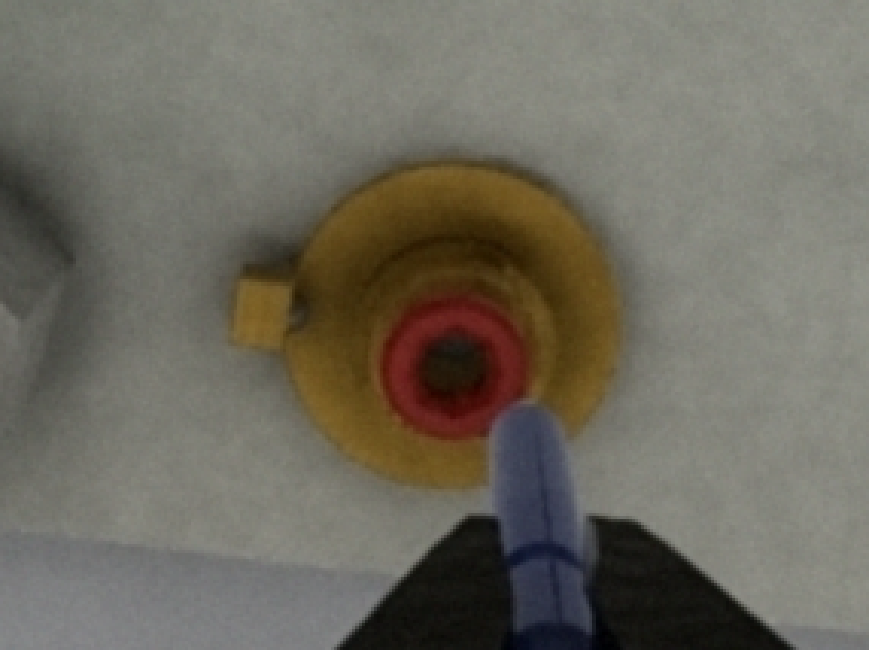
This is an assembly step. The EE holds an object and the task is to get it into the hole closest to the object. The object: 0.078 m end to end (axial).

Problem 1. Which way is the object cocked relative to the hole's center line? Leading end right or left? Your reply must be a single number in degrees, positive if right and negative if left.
+1
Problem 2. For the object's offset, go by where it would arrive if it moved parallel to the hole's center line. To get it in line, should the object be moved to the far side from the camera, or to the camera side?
To the far side from the camera, 2 mm.
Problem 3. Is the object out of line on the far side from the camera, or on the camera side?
On the camera side, 2 mm.
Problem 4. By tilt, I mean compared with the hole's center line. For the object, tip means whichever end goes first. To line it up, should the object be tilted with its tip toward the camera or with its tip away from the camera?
Tilt it 5° with its tip toward the camera.
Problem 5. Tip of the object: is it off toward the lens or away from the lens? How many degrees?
Away from the lens, 5°
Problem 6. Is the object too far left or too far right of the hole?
right
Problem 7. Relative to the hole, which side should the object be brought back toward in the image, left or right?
Left
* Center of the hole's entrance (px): x=454, y=372
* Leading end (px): x=525, y=415
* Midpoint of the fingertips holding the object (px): x=548, y=608
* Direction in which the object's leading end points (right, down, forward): [-0.04, -0.12, 0.99]
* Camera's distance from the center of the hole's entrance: 22.7 cm
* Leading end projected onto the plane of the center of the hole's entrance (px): x=514, y=350
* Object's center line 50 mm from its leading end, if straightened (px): x=556, y=604
